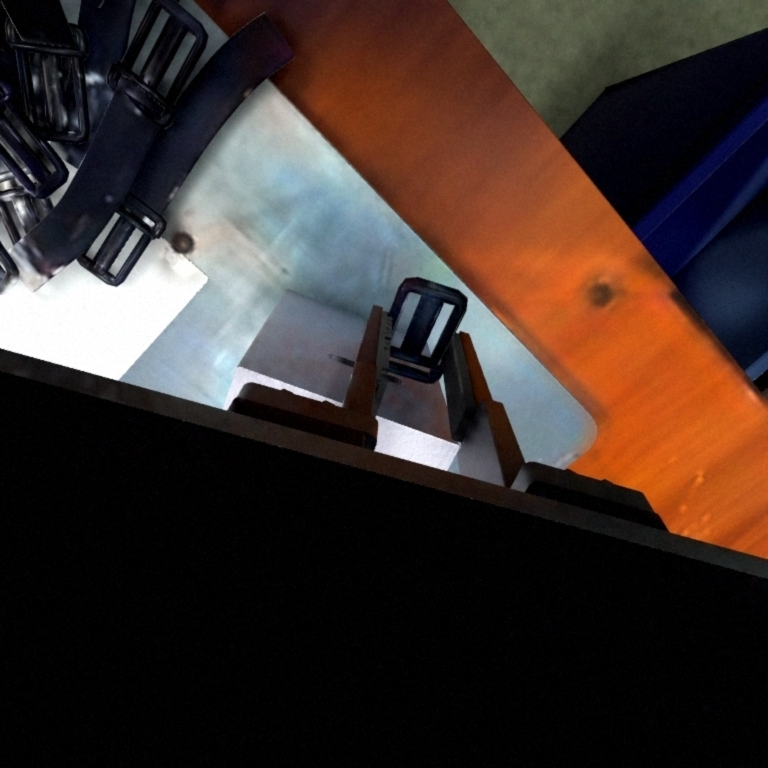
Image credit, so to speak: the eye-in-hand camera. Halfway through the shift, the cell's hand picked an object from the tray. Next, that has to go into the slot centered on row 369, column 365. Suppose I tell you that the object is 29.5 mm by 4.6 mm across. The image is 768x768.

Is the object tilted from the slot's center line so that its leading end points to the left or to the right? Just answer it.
right
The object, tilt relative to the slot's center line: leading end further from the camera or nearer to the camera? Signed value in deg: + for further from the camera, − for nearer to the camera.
+25
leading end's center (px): (400,374)
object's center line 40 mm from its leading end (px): (434,294)
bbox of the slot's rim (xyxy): [327, 353, 403, 384]
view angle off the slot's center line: 70 degrees
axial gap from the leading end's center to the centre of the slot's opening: 3.6 mm
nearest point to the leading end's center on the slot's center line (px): (369,361)
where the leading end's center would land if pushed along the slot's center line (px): (396,382)
